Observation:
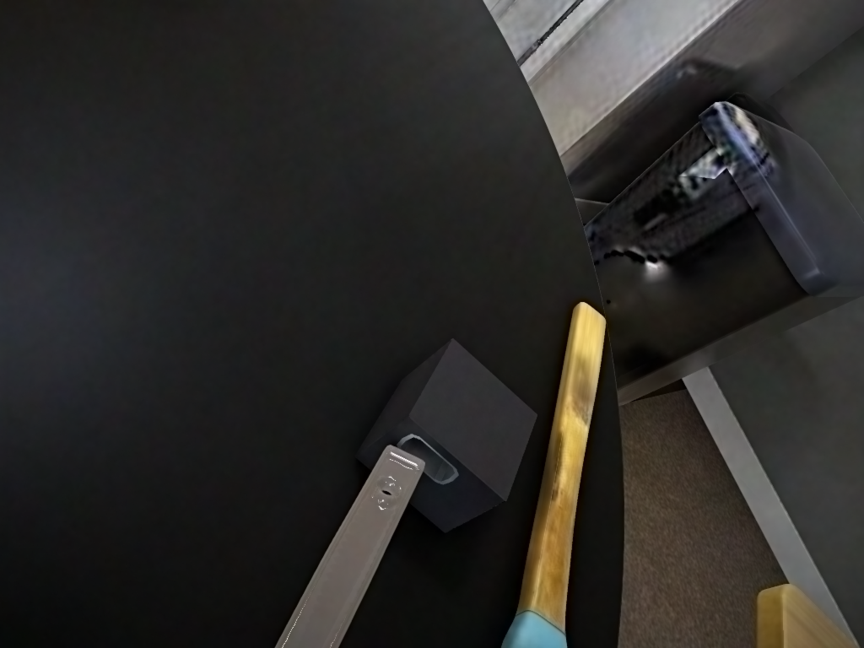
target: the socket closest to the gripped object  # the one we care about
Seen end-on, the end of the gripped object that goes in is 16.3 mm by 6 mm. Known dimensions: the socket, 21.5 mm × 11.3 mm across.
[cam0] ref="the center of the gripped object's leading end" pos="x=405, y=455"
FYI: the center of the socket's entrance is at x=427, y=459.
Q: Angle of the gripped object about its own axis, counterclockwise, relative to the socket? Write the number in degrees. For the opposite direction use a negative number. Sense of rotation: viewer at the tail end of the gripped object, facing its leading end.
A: 22

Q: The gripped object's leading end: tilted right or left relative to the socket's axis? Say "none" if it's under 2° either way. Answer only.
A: none

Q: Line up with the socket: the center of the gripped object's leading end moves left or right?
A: Right

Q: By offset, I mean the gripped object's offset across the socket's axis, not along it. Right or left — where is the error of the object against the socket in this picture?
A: Left

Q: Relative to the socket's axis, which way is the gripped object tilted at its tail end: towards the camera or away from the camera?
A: Towards
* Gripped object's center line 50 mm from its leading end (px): x=350, y=558
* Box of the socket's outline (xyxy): [401, 437, 454, 480]
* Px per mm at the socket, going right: 2.8
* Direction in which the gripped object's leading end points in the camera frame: [0.30, -0.46, 0.83]
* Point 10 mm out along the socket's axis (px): x=417, y=479
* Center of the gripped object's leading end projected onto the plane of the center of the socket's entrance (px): x=409, y=449
